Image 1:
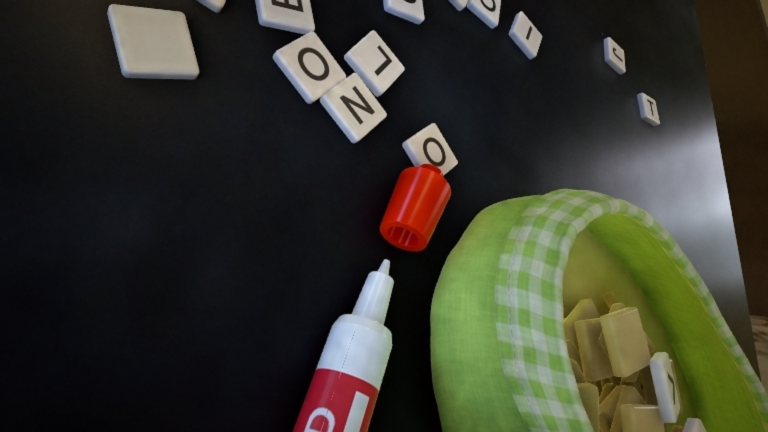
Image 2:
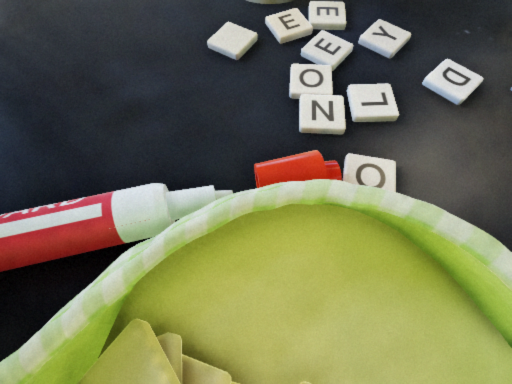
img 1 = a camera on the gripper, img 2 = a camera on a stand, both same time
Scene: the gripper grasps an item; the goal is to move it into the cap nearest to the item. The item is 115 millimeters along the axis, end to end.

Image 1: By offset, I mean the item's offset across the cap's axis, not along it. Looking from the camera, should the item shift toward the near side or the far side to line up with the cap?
Near side
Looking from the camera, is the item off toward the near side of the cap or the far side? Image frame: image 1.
Far side
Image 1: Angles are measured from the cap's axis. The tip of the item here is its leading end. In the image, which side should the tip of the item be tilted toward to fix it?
Right
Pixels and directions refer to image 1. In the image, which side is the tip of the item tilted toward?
Left
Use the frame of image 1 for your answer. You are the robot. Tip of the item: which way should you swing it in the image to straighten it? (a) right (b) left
a
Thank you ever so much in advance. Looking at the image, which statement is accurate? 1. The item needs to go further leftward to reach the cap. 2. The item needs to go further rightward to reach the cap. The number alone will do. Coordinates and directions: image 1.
2
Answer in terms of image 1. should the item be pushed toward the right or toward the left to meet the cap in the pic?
toward the right
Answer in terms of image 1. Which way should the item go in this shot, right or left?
It should go right.
